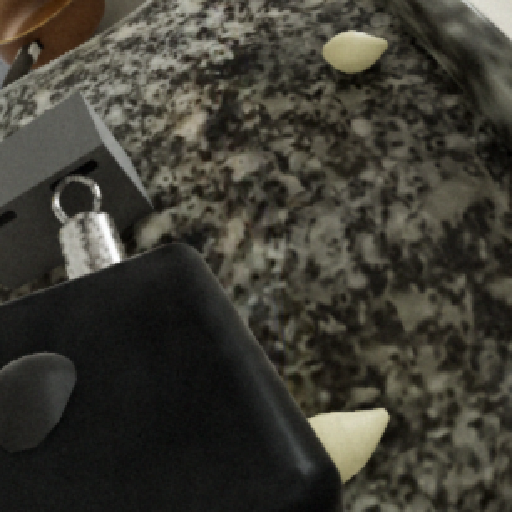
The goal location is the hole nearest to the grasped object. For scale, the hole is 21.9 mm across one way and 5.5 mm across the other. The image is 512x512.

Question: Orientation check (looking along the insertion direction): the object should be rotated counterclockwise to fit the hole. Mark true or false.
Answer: True
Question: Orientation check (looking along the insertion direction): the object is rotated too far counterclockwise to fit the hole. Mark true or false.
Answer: False
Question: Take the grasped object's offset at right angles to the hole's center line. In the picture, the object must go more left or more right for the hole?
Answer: More right
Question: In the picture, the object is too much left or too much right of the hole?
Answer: Too much left
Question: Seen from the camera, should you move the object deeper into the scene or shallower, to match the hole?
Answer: Deeper
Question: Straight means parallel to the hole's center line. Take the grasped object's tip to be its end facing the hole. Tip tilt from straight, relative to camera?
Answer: 6° toward the camera.
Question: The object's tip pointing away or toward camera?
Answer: toward
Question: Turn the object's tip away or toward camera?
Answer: away
